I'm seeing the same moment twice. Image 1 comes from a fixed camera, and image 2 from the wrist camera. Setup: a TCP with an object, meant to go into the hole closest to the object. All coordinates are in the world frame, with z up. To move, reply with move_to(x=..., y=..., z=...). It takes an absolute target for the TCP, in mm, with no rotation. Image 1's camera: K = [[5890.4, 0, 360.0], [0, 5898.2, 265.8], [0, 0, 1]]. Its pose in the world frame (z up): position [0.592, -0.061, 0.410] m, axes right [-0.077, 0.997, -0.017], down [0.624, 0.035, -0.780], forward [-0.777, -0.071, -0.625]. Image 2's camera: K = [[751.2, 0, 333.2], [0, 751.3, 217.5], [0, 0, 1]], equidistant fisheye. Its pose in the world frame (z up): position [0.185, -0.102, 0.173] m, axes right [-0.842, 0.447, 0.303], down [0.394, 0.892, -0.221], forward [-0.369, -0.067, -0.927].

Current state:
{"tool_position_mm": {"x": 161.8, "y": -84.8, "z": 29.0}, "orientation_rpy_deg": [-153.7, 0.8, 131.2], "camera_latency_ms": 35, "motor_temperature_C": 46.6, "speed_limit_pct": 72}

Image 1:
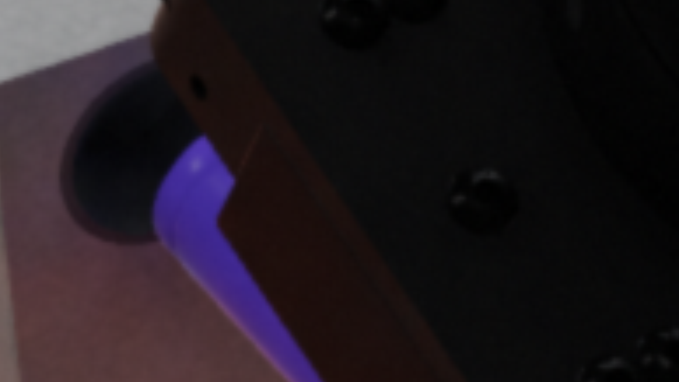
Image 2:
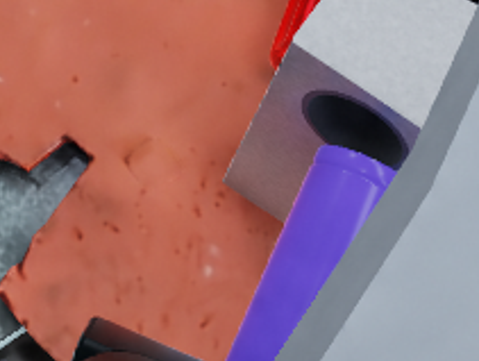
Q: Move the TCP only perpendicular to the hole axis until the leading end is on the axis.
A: move_to(x=164.4, y=-89.0, z=32.2)

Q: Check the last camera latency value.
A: 35 ms
